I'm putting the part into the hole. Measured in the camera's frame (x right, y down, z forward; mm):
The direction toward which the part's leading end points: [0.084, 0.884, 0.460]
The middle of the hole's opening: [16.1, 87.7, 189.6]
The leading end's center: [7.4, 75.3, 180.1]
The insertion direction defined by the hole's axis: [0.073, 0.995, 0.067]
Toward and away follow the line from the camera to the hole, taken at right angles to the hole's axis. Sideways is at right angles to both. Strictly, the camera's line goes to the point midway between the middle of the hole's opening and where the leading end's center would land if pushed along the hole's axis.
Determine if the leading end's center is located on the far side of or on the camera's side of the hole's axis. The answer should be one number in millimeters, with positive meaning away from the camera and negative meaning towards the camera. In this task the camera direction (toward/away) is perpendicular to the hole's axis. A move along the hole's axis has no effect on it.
-9

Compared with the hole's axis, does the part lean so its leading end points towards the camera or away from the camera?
away

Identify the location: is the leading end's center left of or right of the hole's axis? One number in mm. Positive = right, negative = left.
-8
